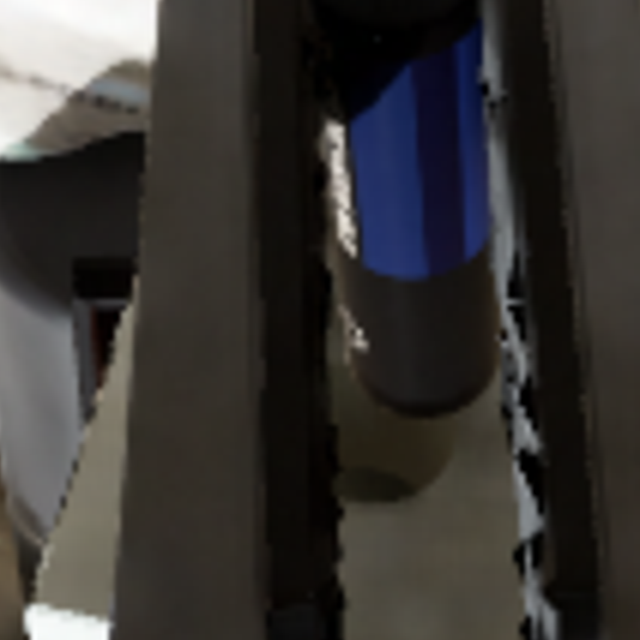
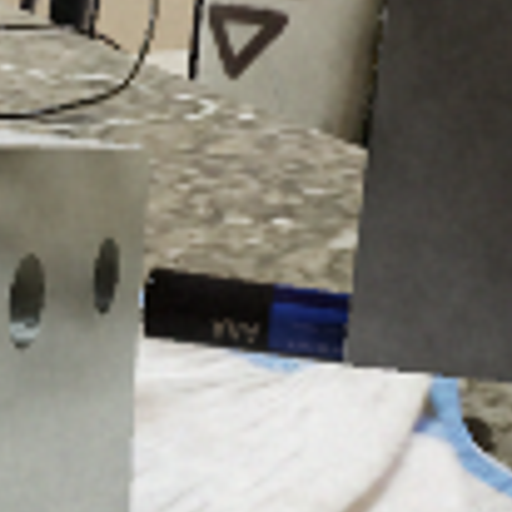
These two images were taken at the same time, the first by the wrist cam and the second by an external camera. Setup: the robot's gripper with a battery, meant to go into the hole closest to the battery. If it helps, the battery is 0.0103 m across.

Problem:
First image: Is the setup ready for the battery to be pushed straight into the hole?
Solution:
Not yet. Tilt the battery's rear end 6.2 degrees to the right and 2.9 degrees nearer to the camera, pivoting on its leading end. Shift the battery 2.9 mm to the left and 2.1 mm nearer to the camera. Then push it straight in.
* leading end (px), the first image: (425, 359)
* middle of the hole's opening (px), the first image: (373, 428)
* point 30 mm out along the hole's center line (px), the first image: (397, 207)
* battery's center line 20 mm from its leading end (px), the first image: (411, 191)
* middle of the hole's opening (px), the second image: (106, 276)
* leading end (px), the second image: (145, 301)
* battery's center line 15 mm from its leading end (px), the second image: (250, 316)
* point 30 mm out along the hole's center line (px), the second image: (310, 301)
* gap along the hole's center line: 6.9 mm
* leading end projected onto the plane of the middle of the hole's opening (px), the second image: (99, 295)
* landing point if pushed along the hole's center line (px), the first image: (418, 406)
